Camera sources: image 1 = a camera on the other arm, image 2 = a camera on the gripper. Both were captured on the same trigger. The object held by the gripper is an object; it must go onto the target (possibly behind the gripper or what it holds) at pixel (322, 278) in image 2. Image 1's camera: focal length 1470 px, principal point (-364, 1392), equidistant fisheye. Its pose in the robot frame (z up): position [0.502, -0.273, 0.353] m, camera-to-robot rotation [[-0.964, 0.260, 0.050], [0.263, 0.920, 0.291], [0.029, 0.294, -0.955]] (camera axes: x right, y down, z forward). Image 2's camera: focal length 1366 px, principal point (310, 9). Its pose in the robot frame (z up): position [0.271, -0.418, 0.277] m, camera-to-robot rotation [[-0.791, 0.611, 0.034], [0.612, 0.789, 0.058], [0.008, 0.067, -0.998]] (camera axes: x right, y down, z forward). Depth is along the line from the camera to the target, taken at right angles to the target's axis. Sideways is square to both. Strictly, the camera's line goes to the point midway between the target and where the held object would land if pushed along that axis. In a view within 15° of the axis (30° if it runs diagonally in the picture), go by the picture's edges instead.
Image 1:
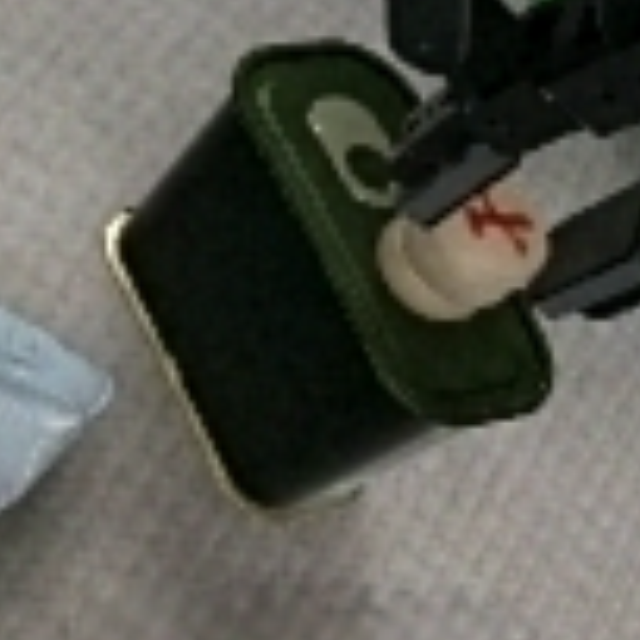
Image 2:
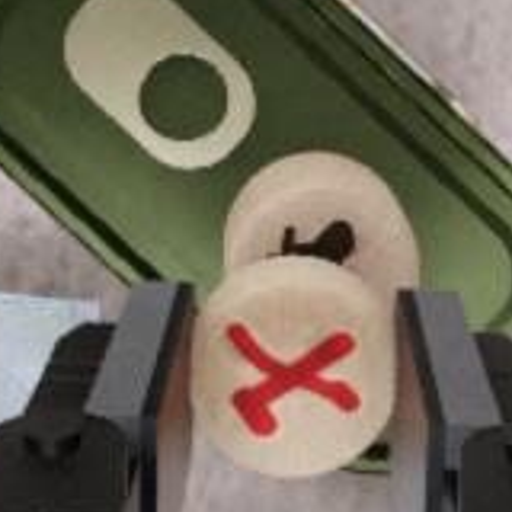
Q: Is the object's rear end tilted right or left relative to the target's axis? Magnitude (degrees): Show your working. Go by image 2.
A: Leading end at (293, 347)
10 mm back along its center line: (292, 382)
If it were straight, that would be at (293, 375)
The difference has a component of 0.9 px left
At about 9.0 px/mm, that's 0.9 / 9.0 = 0.1 mm
Its rear end leans asin(0.1 / 10) = 1° that way, so its leading end points right
Final answer: 1° left

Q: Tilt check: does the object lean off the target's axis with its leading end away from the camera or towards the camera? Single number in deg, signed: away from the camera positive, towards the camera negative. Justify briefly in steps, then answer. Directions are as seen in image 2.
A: If it were straight, the object would be seen about 18° from end-on
It's seen about 22° from end-on
Its rear end leans 22 - 18 = 4° away from the camera, so its leading end points towards the camera
Final answer: -4

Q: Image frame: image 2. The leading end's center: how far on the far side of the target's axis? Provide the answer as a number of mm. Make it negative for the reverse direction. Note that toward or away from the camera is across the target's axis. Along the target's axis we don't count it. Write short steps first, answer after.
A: Image 2: leading end at (293, 347), target at (322, 278)
Image 1: leading end at (473, 238), target at (474, 241)
Let g be the gap along the axis, d the offset away from image 2's camera, and s the offset to the right in image 2
s ≈ -3.6 mm
In image 2 it looks 7.8 mm out along the axis: 0.26 g + 0.97 d + 0.04 s = 7.8
In image 1 it looks 0.1 mm out along the axis: 0.69 g - 0.65 d + 0.32 s = 0.1
Solving: g = 7.6 mm, d = 6.2 mm
Final answer: 6.2

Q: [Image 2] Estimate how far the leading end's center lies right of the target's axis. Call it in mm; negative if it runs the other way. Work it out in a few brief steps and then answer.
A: Leading end at (293, 347), target at (322, 278)
Gap along the axis ≈ 7.7 mm
Pushed straight on, it lands at (294, 328)
Its miss has a component of 29.4 px left
Scale that way ≈ 8.08 px/mm
Offset = 29.4 / 8.08 = 3.6 mm
Final answer: -3.6
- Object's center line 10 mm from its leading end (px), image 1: (498, 222)
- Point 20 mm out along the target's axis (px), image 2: (325, 326)
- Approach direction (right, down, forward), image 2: [-0.01, -0.07, 1.00]
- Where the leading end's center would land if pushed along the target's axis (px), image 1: (453, 252)

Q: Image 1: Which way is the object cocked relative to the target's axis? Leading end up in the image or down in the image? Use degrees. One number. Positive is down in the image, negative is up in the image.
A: -1
